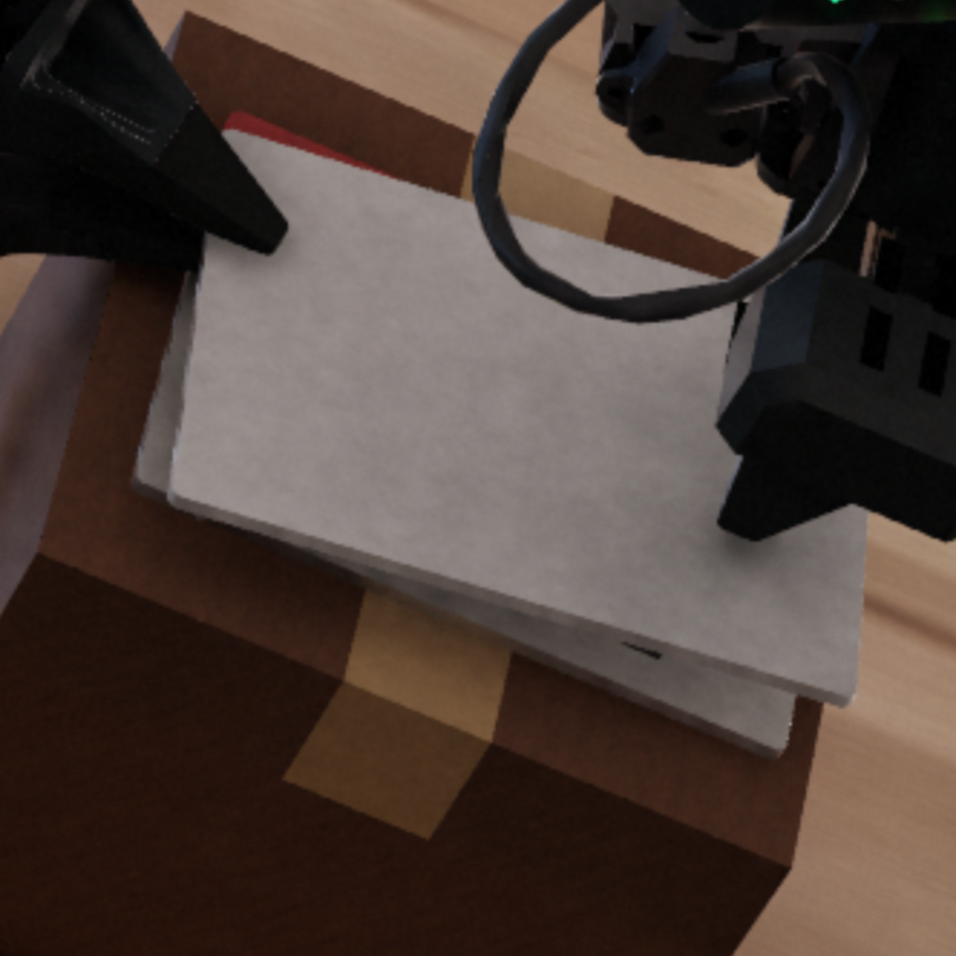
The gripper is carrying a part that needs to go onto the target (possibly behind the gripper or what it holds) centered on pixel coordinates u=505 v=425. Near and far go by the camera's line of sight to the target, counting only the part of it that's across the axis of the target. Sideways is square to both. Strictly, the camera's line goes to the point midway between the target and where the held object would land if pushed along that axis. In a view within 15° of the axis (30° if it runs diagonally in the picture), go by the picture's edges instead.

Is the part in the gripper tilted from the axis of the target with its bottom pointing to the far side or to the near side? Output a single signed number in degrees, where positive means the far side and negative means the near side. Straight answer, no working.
-2
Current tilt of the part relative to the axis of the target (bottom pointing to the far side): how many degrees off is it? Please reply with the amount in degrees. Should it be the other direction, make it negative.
-2
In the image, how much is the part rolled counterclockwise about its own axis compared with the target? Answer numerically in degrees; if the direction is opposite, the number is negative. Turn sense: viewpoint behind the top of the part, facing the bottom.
4
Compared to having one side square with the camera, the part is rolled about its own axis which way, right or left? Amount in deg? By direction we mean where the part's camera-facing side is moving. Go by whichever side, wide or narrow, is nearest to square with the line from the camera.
right, 13°
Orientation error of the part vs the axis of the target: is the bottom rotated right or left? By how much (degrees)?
right, 5°
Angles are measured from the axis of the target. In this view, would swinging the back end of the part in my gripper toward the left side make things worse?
Yes
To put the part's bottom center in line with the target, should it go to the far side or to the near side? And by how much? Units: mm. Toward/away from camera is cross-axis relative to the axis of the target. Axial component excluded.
far side, 17.1 mm
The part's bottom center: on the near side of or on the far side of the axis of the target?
near side
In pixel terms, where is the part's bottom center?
x=529, y=420
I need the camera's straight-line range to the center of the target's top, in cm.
241.8 cm
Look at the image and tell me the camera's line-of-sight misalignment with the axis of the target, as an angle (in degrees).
48°
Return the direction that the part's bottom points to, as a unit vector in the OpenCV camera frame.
[-0.34, 0.69, 0.63]
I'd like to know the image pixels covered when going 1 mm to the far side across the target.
3.0
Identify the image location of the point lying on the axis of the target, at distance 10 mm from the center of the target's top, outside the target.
x=523, y=398
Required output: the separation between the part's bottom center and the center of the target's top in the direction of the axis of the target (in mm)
20.8 mm
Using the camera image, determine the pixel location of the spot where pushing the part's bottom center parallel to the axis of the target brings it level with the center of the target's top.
x=493, y=478
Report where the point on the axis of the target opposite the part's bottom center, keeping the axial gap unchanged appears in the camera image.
x=541, y=368
